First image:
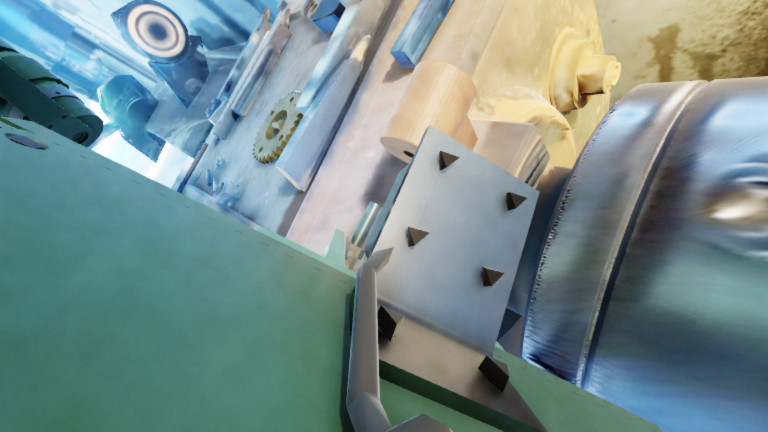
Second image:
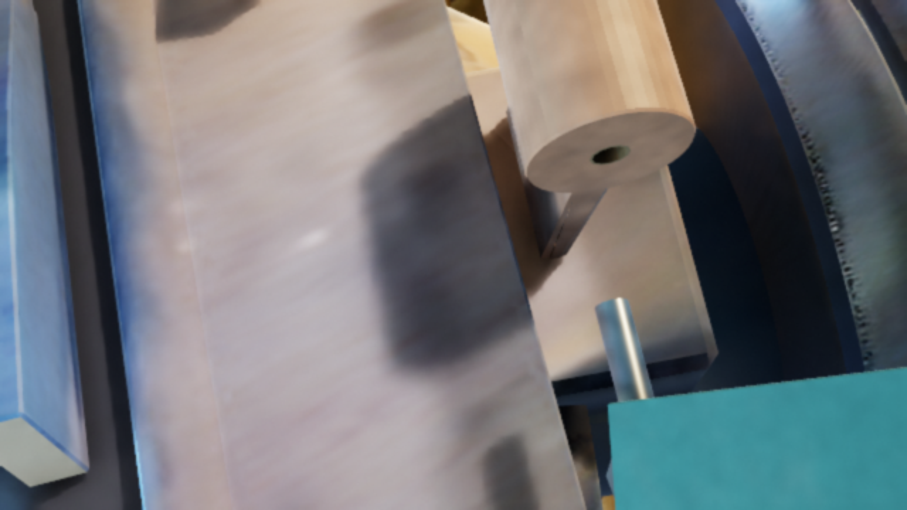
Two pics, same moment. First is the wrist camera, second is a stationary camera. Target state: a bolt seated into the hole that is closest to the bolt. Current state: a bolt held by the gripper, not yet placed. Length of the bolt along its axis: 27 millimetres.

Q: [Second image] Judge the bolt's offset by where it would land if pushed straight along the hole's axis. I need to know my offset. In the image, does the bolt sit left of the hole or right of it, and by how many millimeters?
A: Left of it, 6.6 mm
